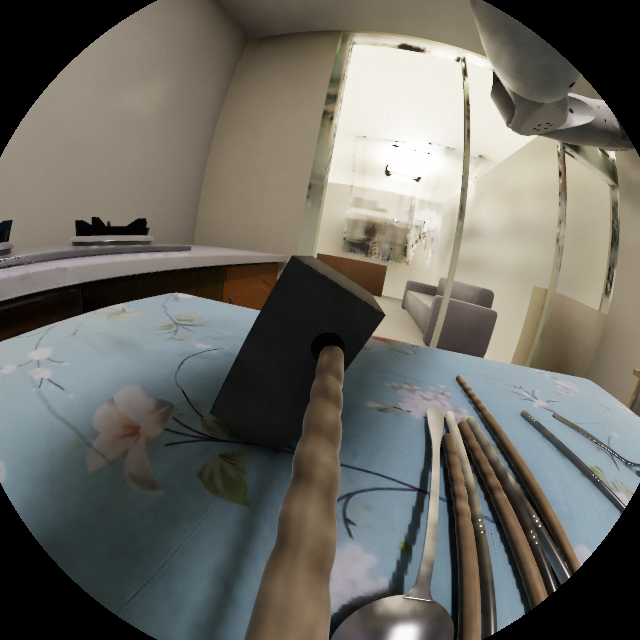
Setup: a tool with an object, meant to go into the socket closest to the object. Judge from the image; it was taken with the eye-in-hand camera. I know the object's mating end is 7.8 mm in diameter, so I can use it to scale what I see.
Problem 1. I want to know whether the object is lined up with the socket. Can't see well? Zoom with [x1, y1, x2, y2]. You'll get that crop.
[260, 270, 390, 400]
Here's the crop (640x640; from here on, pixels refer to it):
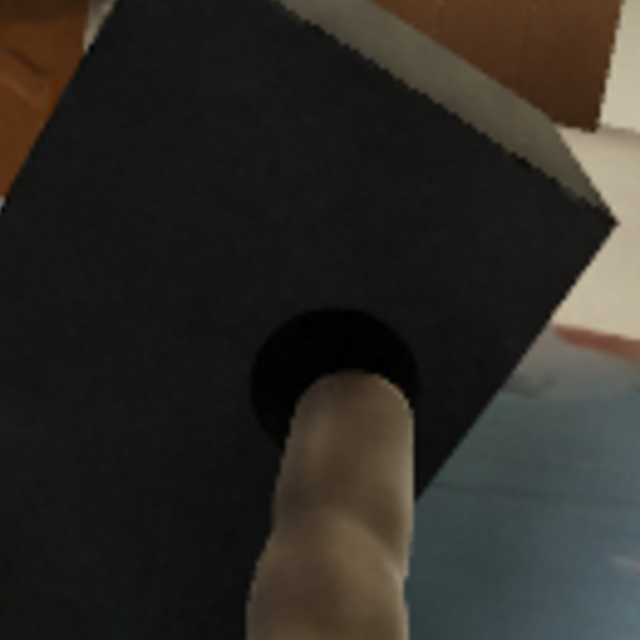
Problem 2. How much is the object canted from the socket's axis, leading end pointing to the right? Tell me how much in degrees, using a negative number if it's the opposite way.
0
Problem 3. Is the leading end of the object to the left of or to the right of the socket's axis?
Right
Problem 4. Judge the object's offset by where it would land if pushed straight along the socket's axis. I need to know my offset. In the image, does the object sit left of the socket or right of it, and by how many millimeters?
Right of it, 2 mm
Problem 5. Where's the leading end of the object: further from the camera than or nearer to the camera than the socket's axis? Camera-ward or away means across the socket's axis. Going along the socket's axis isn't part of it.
Nearer
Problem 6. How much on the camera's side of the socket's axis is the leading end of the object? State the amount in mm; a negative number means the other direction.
+3
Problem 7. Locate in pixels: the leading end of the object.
(353, 421)
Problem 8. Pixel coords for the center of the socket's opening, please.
(335, 389)
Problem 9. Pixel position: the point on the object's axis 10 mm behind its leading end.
(344, 488)
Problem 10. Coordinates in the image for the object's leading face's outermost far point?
(344, 473)
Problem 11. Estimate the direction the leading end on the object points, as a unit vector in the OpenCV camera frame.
[0.10, -0.26, 0.96]
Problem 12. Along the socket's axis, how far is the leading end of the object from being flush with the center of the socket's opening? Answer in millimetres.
12 mm
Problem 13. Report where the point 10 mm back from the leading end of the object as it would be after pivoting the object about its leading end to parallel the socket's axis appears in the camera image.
(343, 487)
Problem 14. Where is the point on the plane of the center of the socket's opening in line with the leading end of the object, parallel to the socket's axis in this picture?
(362, 359)
